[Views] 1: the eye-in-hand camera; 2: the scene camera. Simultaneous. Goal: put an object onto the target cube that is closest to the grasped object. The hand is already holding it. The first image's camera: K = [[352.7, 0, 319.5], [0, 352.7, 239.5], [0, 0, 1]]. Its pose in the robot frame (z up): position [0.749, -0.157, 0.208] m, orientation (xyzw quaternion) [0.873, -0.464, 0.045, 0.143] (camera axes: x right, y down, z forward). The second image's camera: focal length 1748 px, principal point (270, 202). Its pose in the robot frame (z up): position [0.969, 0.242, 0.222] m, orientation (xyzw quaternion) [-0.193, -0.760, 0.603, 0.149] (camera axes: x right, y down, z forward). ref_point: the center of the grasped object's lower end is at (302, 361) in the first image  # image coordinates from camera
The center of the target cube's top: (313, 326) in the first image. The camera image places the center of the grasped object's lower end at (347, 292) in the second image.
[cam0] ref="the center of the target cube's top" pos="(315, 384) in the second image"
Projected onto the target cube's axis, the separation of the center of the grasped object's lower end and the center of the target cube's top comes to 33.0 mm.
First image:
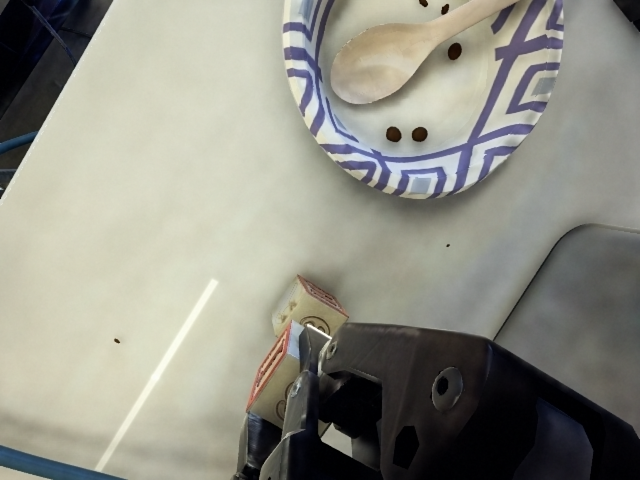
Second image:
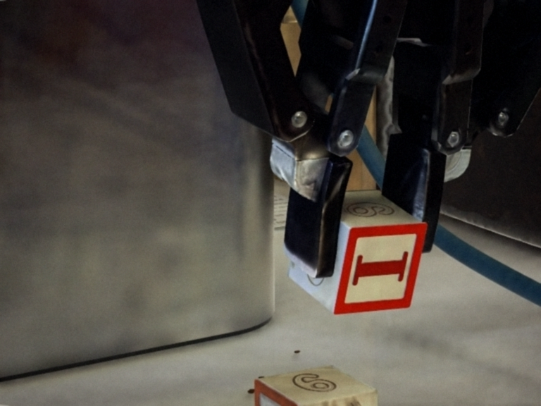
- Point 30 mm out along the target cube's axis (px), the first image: (325, 354)
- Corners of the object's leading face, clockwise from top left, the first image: (291, 318), (348, 353), (312, 402), (256, 369)
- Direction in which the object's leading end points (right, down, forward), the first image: [-0.02, -0.18, 0.98]
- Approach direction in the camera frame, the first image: [-0.21, -0.21, 0.96]
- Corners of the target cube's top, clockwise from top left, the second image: (253, 378), (331, 364), (378, 390), (297, 405)
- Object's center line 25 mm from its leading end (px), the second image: (360, 220)
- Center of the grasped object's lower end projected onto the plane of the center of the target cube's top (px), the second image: (347, 388)
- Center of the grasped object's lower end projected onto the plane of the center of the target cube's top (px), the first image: (292, 329)
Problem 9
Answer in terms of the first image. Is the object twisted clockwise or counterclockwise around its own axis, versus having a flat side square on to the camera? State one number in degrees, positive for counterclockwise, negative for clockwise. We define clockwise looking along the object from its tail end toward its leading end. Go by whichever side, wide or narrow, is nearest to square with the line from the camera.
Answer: -31
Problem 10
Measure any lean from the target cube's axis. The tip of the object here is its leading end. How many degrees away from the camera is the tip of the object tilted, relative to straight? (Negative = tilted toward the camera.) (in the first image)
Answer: 5°
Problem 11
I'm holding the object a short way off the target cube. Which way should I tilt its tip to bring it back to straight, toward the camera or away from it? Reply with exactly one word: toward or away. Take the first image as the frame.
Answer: toward
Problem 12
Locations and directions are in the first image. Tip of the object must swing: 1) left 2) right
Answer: 1
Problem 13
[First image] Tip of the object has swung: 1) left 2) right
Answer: 2
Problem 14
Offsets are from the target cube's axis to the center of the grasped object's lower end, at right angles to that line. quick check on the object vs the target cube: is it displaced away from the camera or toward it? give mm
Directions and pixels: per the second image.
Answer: toward the camera, 4.5 mm
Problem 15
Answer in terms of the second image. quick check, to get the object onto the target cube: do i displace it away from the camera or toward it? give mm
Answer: away from the camera, 4.5 mm
